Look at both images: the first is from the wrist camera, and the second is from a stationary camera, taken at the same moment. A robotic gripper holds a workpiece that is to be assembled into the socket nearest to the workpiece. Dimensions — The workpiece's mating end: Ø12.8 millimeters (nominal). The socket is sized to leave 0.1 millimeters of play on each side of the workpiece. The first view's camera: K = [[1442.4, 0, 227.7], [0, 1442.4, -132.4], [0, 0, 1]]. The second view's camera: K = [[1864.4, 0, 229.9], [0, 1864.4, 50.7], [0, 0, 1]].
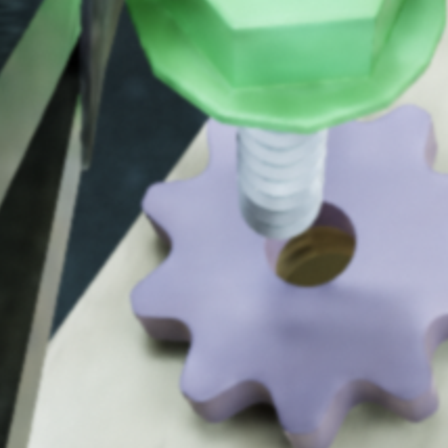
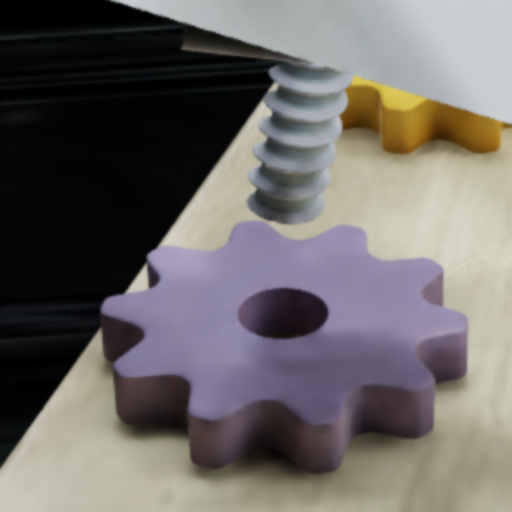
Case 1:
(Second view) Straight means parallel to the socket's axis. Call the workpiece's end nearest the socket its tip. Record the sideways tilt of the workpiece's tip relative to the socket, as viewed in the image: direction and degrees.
Left, 12°

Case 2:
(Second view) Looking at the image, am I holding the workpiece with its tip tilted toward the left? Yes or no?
Yes

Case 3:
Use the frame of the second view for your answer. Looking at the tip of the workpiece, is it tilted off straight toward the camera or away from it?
Toward

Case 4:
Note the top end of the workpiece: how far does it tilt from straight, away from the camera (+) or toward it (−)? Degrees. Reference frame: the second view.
2°

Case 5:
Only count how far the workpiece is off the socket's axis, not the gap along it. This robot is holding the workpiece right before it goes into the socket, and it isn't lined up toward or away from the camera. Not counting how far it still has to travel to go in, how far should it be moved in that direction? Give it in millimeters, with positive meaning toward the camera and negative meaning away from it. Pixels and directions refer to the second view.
-4.0 mm
